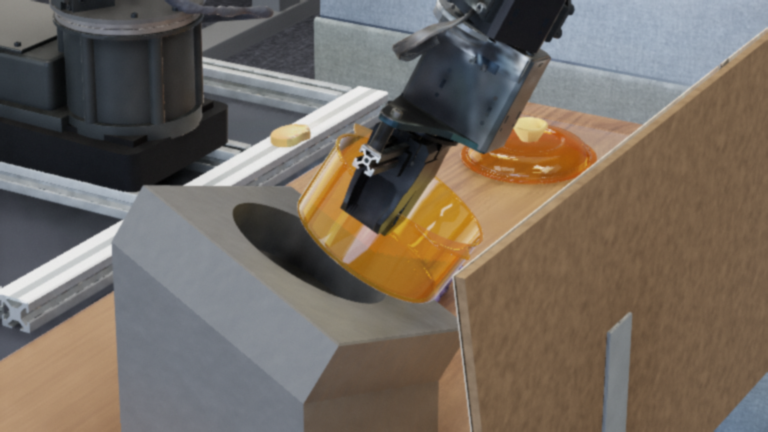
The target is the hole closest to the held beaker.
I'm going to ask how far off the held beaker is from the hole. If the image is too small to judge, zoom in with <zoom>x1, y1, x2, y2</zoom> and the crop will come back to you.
<zoom>180, 42, 570, 432</zoom>
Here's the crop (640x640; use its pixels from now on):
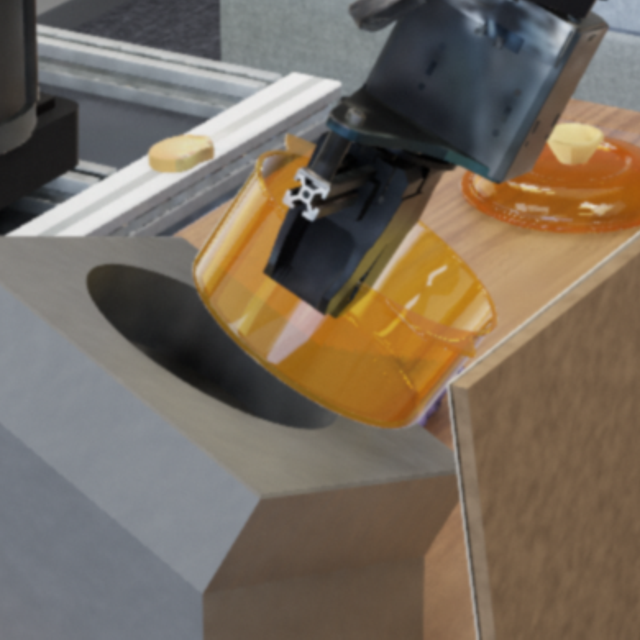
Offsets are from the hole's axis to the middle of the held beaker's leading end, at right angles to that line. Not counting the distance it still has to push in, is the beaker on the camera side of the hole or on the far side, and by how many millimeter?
On the far side, 12.9 mm.
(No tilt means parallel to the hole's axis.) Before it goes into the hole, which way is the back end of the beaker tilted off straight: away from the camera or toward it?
The back end is tilted 2.2° toward the camera.
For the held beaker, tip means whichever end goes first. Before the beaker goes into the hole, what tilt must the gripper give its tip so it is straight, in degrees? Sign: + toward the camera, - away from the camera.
+2.2°
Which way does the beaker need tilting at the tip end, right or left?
Right
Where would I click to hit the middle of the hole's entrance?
[213, 345]
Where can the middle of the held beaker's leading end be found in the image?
[304, 343]
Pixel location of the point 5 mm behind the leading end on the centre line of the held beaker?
[313, 330]
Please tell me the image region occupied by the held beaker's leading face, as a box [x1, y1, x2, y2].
[190, 256, 416, 432]
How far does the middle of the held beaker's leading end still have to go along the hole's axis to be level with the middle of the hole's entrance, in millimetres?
10.7 mm
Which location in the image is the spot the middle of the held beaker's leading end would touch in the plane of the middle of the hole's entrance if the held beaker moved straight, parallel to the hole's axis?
[286, 373]
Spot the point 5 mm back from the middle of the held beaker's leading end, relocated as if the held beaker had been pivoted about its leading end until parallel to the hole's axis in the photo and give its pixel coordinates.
[312, 329]
